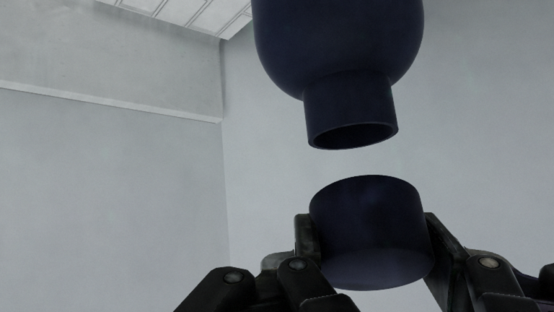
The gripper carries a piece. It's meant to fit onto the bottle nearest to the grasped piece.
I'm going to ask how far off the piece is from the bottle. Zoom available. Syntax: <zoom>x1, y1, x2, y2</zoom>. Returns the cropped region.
<zoom>240, 72, 480, 312</zoom>
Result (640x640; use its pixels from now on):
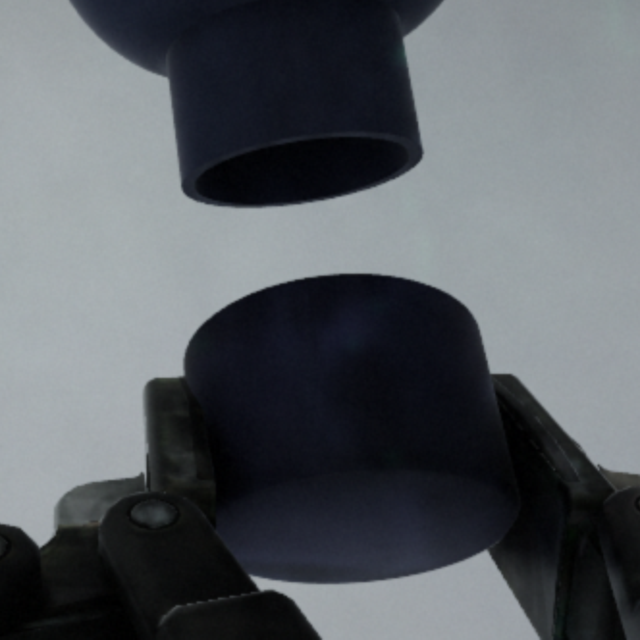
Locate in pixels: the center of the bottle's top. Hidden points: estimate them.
(300, 173)
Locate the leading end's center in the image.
(328, 351)
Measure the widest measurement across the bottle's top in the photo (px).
243
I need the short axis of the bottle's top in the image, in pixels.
66
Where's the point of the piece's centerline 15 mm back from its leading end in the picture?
(342, 445)
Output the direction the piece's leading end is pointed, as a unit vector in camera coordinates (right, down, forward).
[-0.01, -0.80, 0.59]
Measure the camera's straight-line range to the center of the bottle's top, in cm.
17.5 cm
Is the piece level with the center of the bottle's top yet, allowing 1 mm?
no
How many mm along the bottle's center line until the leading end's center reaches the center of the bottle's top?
27.3 mm
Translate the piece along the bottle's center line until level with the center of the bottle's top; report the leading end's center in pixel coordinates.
(302, 173)
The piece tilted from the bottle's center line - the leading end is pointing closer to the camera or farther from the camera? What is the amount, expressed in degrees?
22° farther
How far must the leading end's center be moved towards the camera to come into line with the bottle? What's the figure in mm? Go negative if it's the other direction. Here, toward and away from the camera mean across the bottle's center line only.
-0.2
